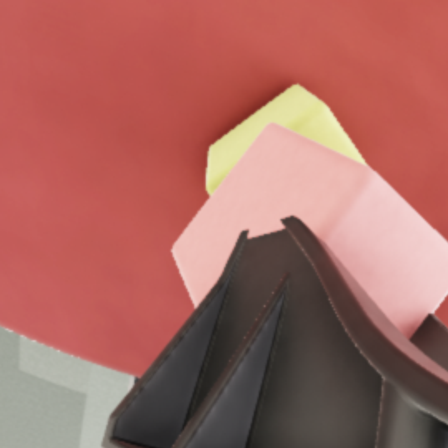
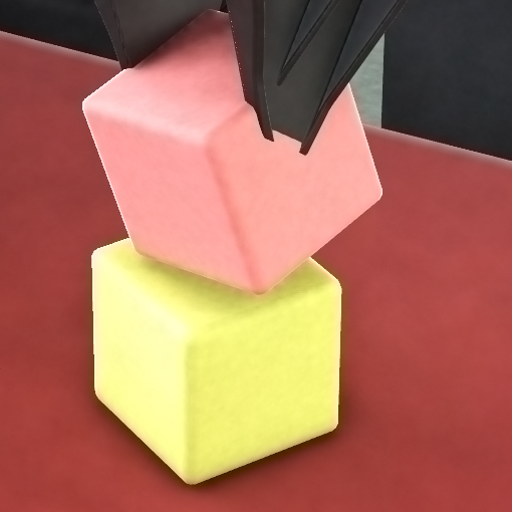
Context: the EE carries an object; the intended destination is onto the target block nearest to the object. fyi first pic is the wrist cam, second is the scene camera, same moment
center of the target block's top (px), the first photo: (306, 200)
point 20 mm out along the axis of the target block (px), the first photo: (316, 221)
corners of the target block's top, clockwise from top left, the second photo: (90, 248), (240, 197), (341, 281), (188, 336)
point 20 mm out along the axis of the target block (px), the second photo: (215, 212)
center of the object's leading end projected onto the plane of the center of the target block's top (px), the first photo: (272, 212)
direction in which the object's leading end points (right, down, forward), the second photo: [0.25, 0.81, 0.54]
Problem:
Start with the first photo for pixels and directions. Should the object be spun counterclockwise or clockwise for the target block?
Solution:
Clockwise
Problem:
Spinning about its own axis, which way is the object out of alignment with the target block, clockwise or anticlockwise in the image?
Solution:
It's out anticlockwise.
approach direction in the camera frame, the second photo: [-0.03, 0.84, 0.54]
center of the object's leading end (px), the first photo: (276, 225)
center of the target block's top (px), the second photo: (215, 264)
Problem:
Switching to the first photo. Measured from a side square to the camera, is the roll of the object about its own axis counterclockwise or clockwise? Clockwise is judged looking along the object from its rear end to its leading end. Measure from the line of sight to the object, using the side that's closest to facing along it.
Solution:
counterclockwise
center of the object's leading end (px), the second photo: (259, 226)
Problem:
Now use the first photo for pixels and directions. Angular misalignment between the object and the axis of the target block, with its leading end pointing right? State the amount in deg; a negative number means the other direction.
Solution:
-16
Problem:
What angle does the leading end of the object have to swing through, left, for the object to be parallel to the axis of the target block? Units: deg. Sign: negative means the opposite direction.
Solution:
-16
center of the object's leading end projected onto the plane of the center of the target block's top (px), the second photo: (259, 258)
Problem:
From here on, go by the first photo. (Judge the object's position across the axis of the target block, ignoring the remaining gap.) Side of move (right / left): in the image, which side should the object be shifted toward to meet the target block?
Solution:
Right
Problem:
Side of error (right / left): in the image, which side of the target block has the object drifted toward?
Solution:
Left
